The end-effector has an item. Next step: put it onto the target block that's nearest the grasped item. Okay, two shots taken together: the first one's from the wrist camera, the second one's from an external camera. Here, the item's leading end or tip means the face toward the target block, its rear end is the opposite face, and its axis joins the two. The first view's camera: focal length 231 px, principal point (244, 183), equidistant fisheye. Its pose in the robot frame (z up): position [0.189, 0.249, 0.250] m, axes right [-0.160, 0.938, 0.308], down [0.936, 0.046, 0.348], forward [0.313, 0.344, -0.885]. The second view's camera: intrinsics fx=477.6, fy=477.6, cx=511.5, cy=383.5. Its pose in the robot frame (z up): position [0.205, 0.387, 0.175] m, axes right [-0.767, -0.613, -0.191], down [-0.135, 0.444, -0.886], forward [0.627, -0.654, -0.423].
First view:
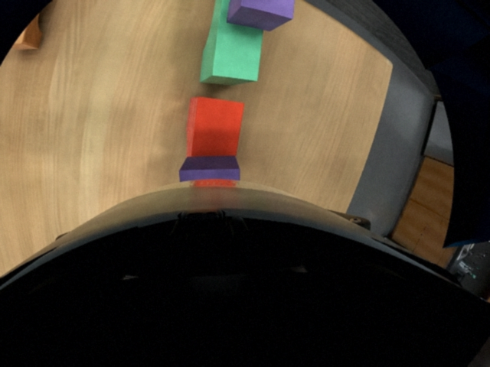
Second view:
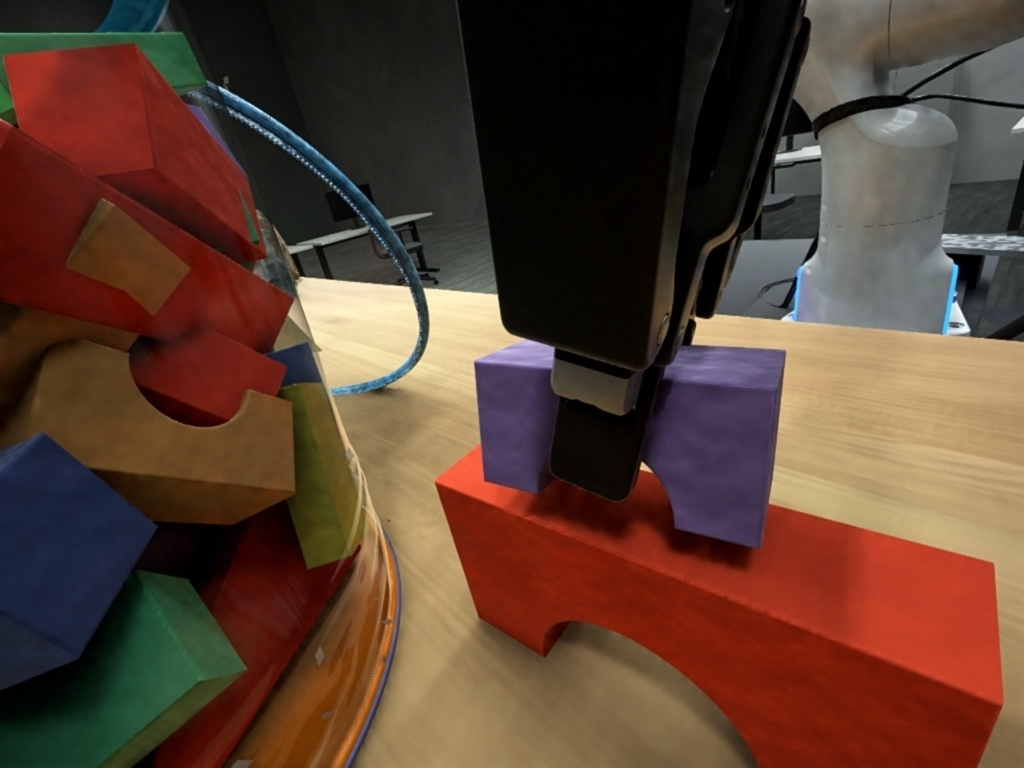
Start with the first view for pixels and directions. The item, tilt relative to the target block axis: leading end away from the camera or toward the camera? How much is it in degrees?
away, 6 degrees
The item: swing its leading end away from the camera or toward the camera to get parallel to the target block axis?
toward
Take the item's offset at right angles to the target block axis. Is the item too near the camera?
No
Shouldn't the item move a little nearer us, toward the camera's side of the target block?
Yes
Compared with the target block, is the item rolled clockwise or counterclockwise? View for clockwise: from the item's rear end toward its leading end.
counterclockwise
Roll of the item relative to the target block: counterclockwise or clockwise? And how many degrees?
counterclockwise, 9 degrees
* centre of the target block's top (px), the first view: (209, 190)
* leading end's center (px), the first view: (212, 201)
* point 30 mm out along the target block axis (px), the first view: (217, 206)
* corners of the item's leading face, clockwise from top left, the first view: (186, 156), (235, 155), (235, 239), (193, 241)
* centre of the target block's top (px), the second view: (644, 511)
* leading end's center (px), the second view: (623, 480)
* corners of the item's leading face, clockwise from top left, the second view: (483, 482), (540, 437), (772, 478), (760, 550)
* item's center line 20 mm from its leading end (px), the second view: (624, 416)
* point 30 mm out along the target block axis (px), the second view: (636, 425)
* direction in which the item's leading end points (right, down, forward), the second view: [0.06, 0.96, 0.28]
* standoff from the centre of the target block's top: 1.04 cm
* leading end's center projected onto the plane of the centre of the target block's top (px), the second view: (626, 508)
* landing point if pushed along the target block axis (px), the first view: (210, 196)
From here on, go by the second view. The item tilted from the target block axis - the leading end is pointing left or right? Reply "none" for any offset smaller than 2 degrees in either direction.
left
